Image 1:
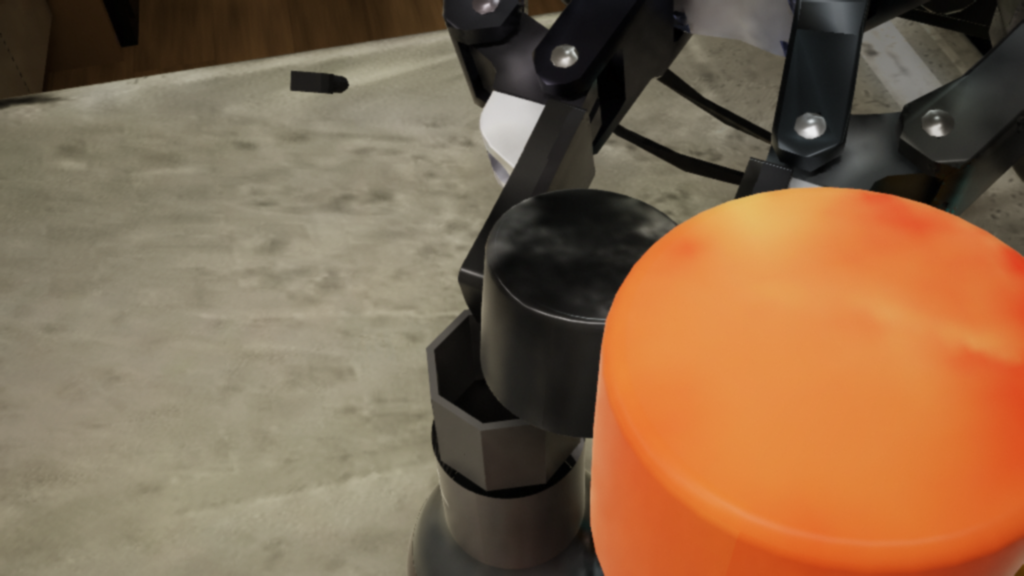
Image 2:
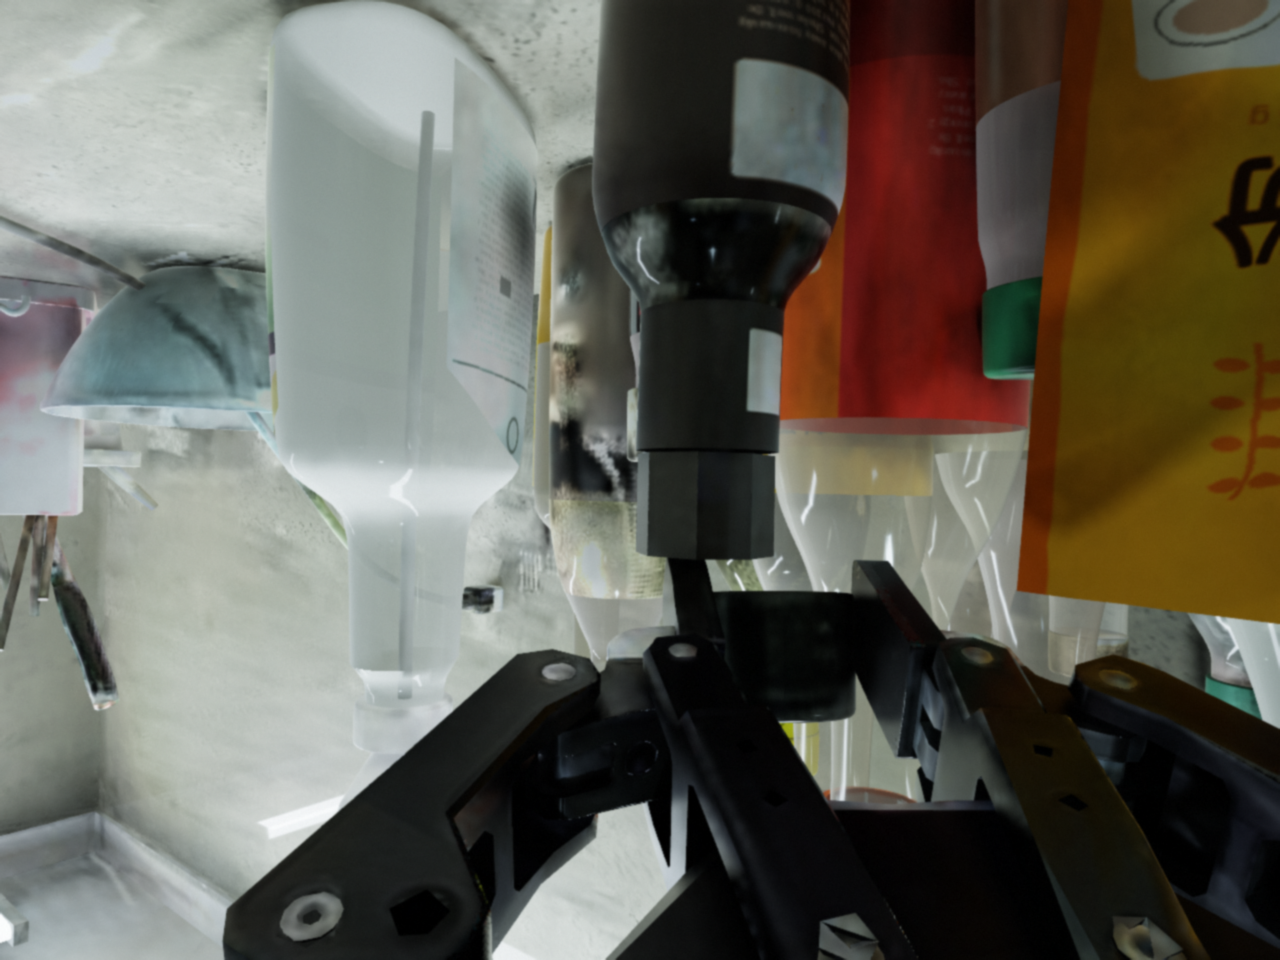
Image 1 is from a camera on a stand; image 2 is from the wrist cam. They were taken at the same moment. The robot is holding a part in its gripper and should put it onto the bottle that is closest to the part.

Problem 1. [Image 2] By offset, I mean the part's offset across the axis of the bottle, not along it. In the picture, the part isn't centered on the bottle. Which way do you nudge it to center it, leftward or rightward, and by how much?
Leftward, 14.2 mm
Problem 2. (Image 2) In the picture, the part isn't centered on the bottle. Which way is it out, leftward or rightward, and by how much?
Rightward, 14.2 mm
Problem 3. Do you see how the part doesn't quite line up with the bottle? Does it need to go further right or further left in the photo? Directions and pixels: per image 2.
It needs to go further left.
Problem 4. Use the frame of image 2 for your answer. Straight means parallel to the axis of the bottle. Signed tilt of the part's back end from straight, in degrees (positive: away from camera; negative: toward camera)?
-9°
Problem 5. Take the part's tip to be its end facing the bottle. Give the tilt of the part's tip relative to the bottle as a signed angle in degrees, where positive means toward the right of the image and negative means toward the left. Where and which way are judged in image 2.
-2°
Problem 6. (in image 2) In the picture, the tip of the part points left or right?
left
